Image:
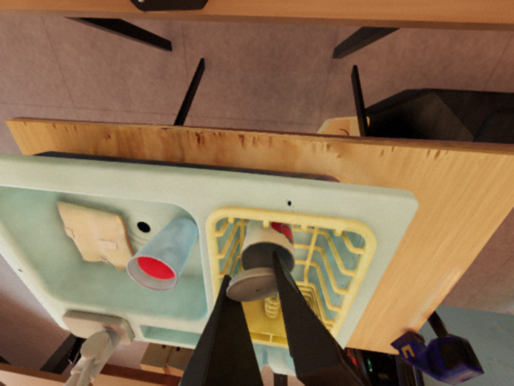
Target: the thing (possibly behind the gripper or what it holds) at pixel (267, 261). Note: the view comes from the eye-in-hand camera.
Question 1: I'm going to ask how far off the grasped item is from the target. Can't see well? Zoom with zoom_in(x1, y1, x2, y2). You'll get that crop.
zoom_in(190, 190, 320, 320)
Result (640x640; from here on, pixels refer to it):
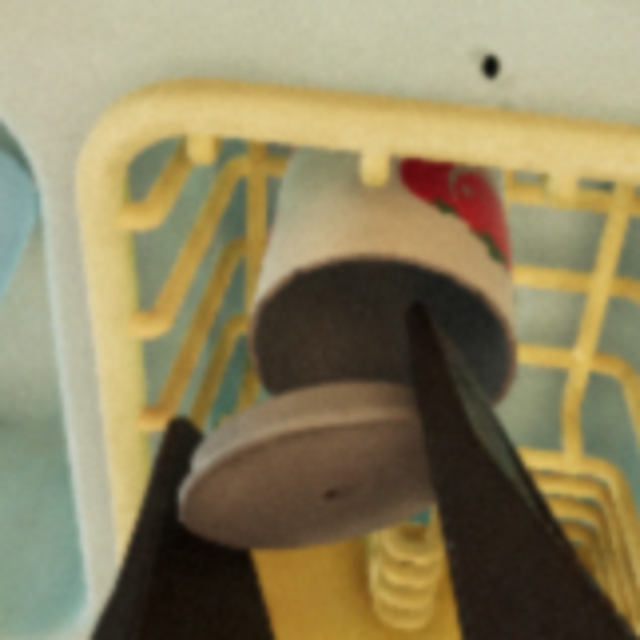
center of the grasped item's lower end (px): (322, 445)
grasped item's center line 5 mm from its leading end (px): (327, 476)
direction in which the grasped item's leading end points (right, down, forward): [-0.17, -0.66, 0.73]
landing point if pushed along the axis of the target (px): (329, 391)
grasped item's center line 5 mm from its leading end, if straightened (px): (318, 472)

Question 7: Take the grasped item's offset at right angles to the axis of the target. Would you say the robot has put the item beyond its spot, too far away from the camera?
Yes

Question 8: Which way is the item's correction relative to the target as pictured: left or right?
Right

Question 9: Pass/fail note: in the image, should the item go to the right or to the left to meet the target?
To the right

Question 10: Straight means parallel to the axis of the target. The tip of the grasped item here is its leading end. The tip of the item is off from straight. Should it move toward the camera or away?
away

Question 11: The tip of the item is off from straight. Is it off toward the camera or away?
toward
